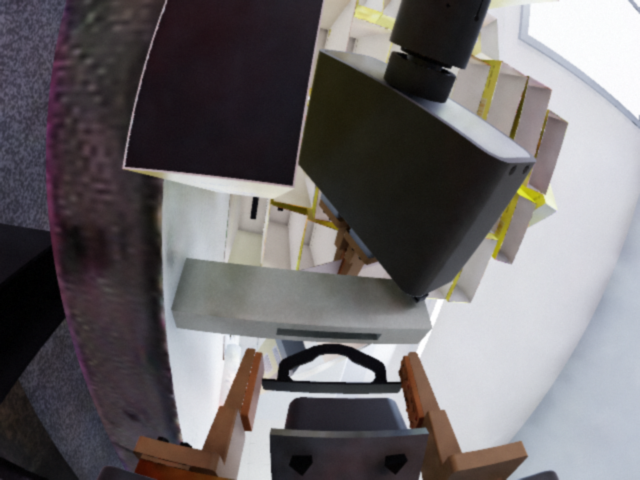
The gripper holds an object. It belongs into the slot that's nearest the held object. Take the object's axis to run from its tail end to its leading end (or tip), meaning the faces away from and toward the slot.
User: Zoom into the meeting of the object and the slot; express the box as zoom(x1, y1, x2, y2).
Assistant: zoom(240, 250, 440, 450)
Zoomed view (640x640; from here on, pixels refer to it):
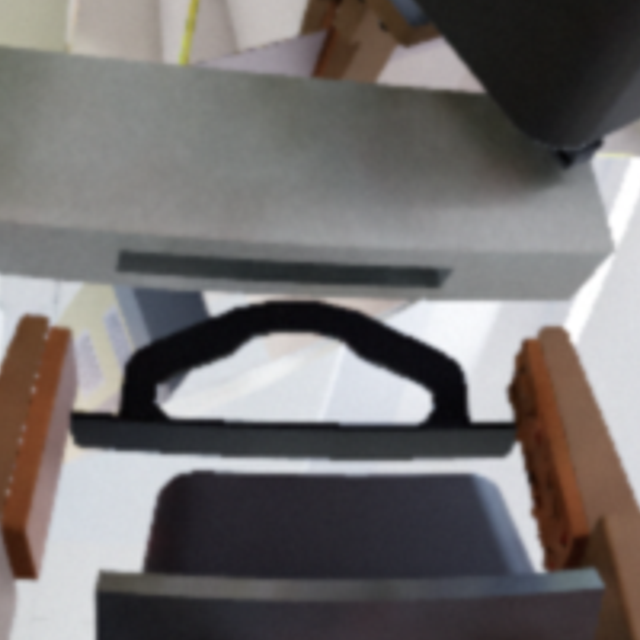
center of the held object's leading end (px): x=296, y=302
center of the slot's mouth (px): x=288, y=272
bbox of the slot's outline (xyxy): [115, 250, 454, 287]
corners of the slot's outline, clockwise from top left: x=120, y=250, x=454, y=267, x=439, y=287, x=115, y=271
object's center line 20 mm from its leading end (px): x=295, y=416
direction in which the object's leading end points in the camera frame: [0.03, -0.60, 0.80]
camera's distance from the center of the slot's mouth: 17.0 cm
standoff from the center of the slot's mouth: 8.7 mm
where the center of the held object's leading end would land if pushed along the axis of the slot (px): x=292, y=254
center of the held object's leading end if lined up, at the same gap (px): x=292, y=319
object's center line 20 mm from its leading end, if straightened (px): x=306, y=423

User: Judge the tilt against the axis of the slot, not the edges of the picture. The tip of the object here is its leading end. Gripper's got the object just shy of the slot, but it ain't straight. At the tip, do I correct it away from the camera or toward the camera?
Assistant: Toward

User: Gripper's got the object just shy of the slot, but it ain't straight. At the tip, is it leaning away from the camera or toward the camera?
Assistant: Away

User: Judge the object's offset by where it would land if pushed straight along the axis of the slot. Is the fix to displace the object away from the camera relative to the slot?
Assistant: Yes

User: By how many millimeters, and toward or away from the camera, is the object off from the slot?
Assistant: 6.0 mm toward the camera.

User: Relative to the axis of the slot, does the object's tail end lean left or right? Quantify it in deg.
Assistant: left, 4 deg

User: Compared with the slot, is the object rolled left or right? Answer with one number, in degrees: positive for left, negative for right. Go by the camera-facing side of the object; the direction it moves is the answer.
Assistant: +11

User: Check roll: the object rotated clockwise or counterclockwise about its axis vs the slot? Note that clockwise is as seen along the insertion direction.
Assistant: counterclockwise
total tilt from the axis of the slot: 9 deg
